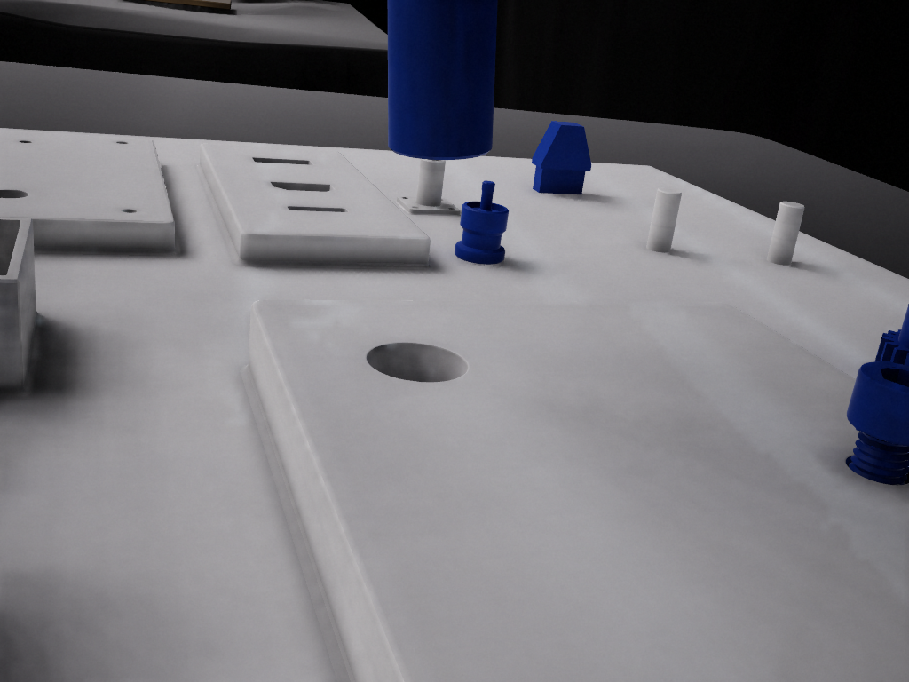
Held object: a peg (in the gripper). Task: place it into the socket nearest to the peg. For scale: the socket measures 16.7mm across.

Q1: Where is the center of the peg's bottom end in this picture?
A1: [440, 149]

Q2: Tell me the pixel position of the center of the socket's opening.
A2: [417, 360]

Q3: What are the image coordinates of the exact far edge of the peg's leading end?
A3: [441, 138]

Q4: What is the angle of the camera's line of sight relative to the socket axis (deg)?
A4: 68

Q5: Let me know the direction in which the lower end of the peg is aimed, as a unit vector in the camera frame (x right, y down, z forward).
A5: [-0.02, 0.92, 0.39]

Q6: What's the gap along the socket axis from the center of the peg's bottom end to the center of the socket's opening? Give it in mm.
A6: 35.3 mm

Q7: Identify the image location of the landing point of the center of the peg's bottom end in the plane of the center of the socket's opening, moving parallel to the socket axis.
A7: [416, 360]

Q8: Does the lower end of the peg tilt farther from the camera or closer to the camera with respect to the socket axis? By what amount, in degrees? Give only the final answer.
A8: 2° farther

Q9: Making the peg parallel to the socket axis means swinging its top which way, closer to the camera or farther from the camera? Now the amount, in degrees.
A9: 2° farther

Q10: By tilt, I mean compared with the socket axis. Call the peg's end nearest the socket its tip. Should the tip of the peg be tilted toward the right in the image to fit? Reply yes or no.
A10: no

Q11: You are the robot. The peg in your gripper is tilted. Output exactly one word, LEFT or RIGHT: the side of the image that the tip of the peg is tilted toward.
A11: RIGHT

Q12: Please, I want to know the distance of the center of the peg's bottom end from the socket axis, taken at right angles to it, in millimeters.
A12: 0.4
